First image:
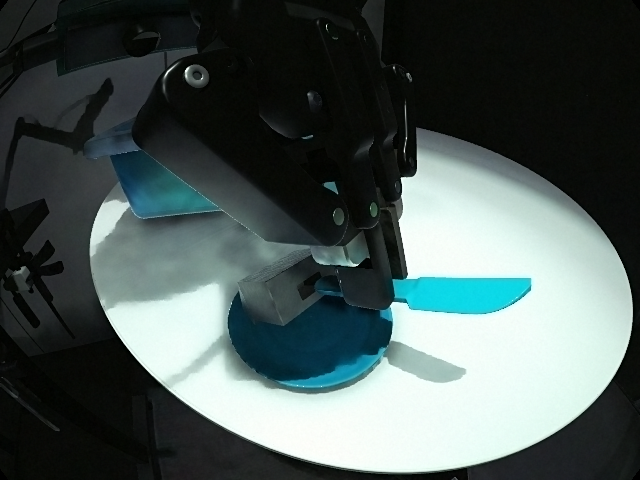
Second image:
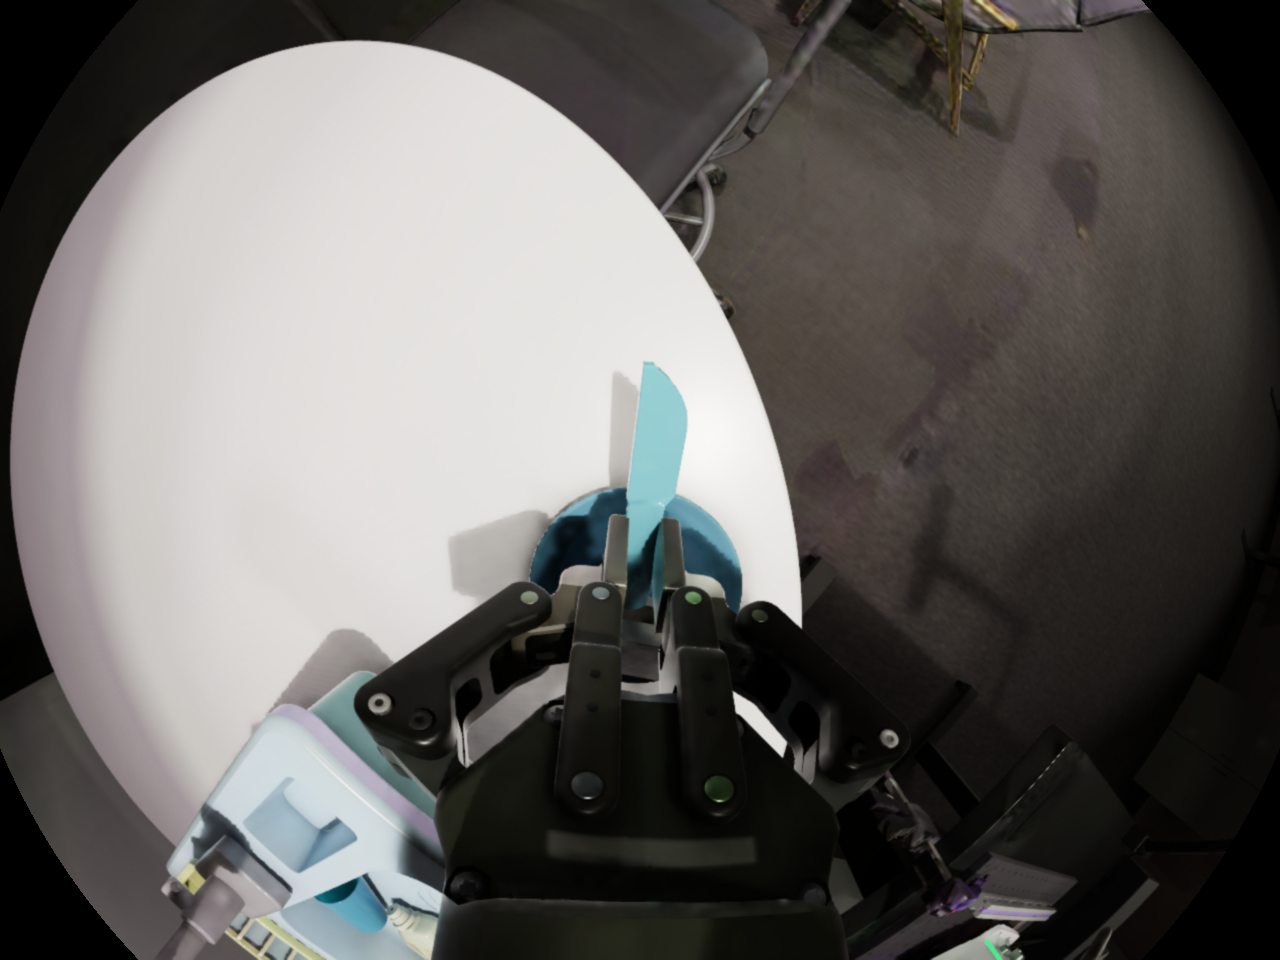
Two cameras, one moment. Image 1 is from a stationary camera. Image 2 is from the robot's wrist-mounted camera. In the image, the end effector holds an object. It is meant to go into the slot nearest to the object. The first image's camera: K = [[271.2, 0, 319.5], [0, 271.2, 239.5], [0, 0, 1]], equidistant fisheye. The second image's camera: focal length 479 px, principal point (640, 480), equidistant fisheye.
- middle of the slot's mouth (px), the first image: (311, 285)
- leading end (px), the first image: (317, 283)
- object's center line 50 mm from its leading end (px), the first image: (403, 290)
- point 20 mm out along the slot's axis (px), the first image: (338, 285)
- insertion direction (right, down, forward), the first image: [-0.70, 0.12, 0.70]
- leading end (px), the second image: (630, 607)
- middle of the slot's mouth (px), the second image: (634, 612)
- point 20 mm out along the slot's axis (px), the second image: (640, 583)
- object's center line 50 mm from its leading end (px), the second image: (644, 512)
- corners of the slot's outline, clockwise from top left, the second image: (614, 599), (658, 607), (655, 625), (610, 616)
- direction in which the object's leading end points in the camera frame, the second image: [-0.11, 0.82, 0.55]
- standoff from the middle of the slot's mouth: 3 mm
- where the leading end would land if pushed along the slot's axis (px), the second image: (629, 611)
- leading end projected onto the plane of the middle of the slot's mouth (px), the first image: (313, 283)

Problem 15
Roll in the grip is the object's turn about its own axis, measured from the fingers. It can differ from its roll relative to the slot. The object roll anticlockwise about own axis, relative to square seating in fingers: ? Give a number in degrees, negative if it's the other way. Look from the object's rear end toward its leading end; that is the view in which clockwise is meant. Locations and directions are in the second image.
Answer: 4

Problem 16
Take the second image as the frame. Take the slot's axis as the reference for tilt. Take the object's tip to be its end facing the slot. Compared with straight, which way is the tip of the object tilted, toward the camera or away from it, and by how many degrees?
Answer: Toward the camera, 6°

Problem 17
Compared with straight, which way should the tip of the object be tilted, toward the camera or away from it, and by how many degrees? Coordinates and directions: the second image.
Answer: Away from the camera, 6°

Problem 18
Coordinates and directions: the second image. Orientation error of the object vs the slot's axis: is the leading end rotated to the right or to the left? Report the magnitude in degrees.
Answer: right, 1°

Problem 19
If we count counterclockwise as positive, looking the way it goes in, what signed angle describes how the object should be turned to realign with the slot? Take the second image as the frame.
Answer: -11°
